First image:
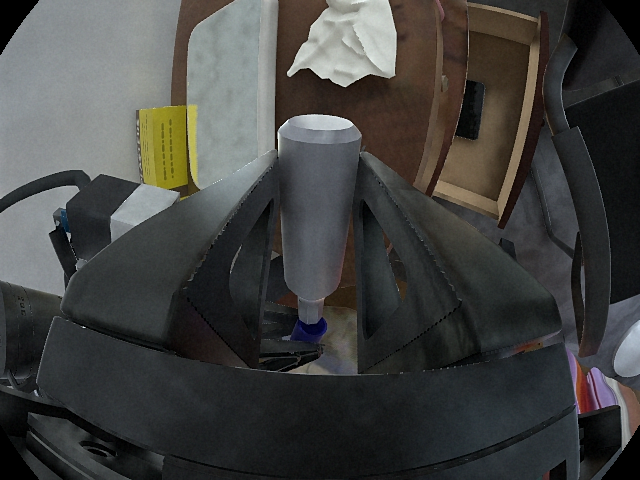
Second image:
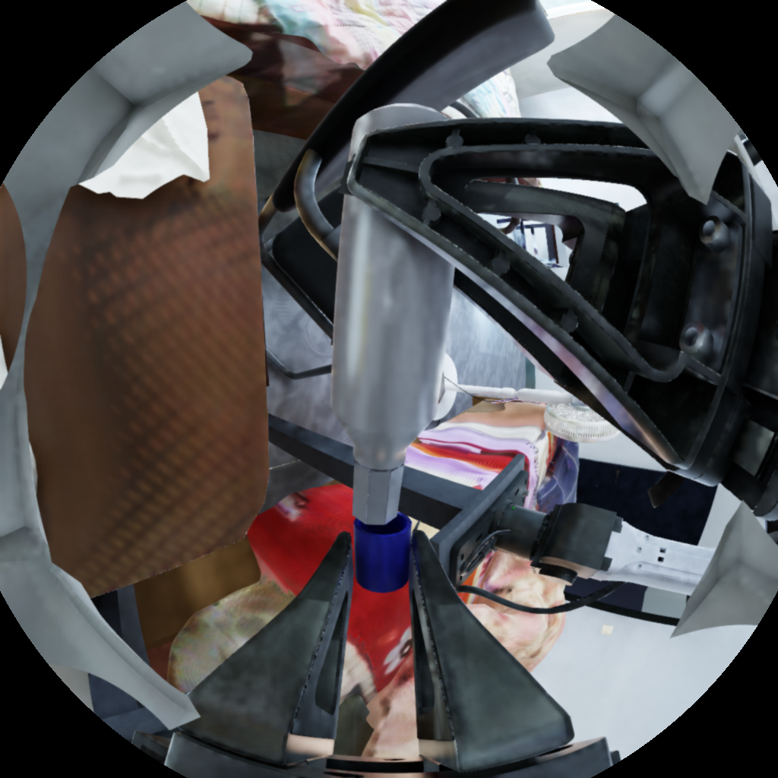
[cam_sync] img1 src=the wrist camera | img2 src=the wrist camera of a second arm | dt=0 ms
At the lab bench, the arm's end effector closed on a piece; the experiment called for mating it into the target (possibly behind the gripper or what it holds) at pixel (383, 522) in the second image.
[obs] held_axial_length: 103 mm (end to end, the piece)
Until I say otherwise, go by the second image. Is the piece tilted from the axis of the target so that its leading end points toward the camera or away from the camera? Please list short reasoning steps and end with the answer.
If it were straight, the piece would be seen about 64° from end-on
It's seen about 49° from end-on
Its rear end leans 64 - 49 = 15° toward the camera, so its leading end points away from the camera
=> away

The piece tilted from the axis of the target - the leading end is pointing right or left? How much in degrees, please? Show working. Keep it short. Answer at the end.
Leading end at (374,509)
50 mm back along its center line: (389,336)
If it were straight, that would be at (376,335)
The difference has a component of 12.8 px right
At about 4.02 px/mm, that's 12.8 / 4.02 = 3.2 mm
Its rear end leans asin(3.2 / 50) = 4° that way, so its leading end points left
=> 4 deg left

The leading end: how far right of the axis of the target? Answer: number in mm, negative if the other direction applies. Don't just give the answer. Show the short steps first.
Leading end at (374,509), target at (383,522)
Gap along the axis ≈ 5.8 mm
Pushed straight in, it lands at (374,526)
Its miss has a component of 8.6 px left
Scale that way ≈ 3.3 px/mm
Offset = 8.6 / 3.3 = 2.6 mm
=> -2.6
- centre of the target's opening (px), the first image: (312,324)
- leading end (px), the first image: (310,314)
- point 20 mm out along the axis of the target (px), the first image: (323,302)
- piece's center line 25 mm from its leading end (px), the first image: (311,286)
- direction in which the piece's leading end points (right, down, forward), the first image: [-0.05, 0.76, 0.65]
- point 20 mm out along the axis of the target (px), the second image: (383,461)
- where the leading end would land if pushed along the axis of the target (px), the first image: (307,320)
